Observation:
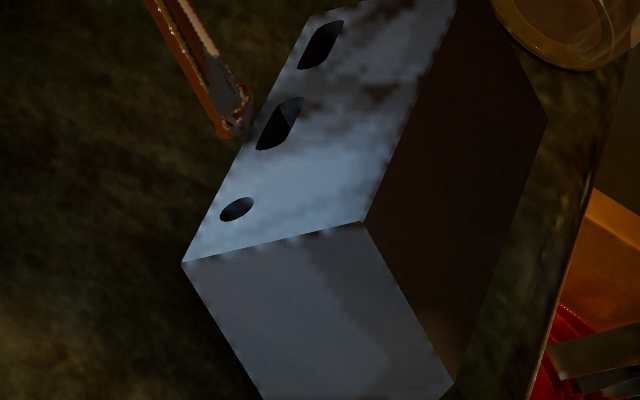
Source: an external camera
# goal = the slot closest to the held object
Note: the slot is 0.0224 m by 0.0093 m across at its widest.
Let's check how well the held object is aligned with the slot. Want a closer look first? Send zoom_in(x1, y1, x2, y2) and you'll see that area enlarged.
zoom_in(130, 30, 350, 250)
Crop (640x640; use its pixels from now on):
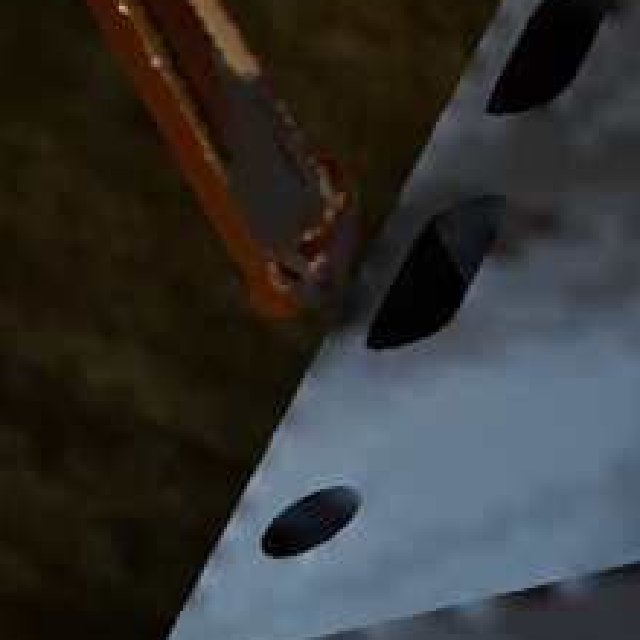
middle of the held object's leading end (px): (321, 271)
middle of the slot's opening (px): (437, 271)
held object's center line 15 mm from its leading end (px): (241, 132)
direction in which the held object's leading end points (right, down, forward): [0.44, 0.78, 0.44]
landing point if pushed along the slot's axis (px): (331, 288)
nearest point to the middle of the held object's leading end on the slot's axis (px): (428, 254)

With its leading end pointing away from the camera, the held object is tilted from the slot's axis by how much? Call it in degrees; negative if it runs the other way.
-1

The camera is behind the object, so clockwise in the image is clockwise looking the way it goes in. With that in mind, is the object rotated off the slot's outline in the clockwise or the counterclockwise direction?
It's rotated off in the counterclockwise direction.

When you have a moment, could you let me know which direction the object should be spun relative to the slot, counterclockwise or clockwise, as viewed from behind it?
Clockwise

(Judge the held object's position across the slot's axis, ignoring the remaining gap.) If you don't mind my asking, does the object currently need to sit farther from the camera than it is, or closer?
closer

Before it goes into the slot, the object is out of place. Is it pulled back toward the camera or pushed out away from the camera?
Pushed out

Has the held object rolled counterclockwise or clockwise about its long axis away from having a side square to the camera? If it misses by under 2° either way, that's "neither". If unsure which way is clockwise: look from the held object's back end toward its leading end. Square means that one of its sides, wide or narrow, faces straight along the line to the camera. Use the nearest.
clockwise
